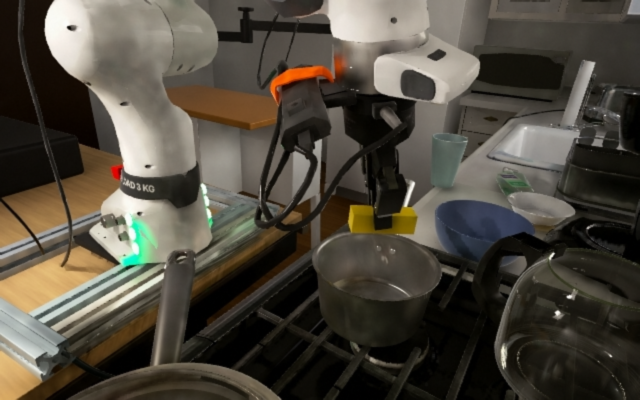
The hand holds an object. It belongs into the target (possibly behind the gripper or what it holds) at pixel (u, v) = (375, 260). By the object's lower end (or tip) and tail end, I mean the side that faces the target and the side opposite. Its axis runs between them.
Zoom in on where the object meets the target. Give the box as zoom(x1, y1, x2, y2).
zoom(220, 130, 470, 380)
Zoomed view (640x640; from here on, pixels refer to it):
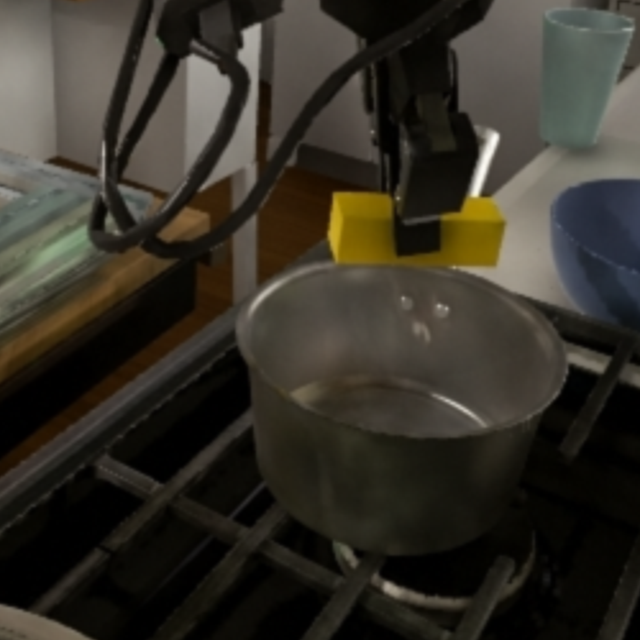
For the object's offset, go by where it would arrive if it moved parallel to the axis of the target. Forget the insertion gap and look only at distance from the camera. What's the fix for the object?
Move it toward the camera.
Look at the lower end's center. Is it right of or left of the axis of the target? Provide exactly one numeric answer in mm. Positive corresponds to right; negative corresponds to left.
+1.5
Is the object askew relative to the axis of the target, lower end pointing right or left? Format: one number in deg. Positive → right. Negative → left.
-2.5
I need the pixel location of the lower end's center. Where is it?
(411,252)
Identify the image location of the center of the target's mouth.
(398,333)
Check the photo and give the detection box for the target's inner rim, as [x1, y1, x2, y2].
[243, 259, 558, 431]
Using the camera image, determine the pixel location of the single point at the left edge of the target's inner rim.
(245,311)
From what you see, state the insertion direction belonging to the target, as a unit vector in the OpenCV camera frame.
[-0.04, 0.91, 0.41]
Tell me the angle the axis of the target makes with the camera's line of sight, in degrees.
58.1°
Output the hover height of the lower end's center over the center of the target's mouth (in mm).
24.6 mm
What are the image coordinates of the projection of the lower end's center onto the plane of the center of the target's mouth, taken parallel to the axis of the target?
(406,295)
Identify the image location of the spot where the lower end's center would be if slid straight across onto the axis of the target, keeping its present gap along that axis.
(403,288)
